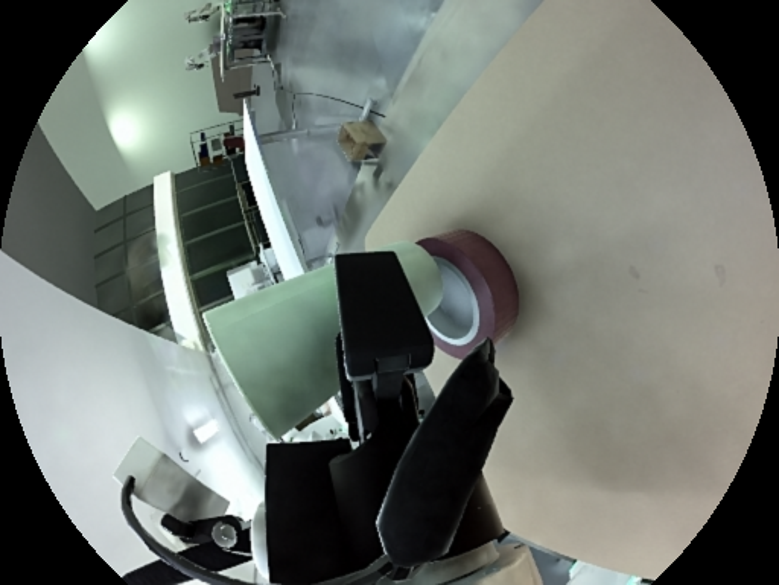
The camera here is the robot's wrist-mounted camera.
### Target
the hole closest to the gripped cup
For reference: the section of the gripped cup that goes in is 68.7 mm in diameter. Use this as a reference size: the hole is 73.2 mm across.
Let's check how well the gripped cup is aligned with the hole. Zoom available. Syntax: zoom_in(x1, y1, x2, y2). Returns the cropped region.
zoom_in(110, 165, 530, 585)
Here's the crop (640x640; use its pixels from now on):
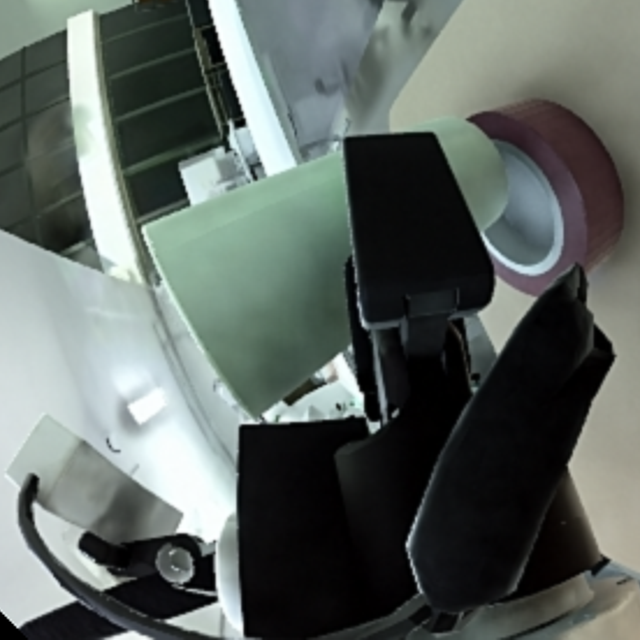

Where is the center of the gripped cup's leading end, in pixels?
(462, 171)

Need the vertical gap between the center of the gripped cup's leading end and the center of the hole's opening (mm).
17.2

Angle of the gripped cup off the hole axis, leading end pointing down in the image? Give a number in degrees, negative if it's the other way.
-6

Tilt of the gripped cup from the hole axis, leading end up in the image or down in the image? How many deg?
6° up

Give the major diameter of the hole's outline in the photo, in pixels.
125

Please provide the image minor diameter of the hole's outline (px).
74

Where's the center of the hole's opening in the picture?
(507, 209)

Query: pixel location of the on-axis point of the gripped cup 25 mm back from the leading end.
(431, 189)

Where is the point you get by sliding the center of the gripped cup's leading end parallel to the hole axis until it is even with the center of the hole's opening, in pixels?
(485, 162)

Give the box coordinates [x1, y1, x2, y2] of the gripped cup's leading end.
[422, 116, 510, 223]

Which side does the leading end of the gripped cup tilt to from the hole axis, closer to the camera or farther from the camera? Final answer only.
farther

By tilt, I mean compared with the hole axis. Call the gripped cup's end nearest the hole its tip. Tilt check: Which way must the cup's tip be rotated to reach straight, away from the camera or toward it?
The tip must be rotated 8° toward the camera.
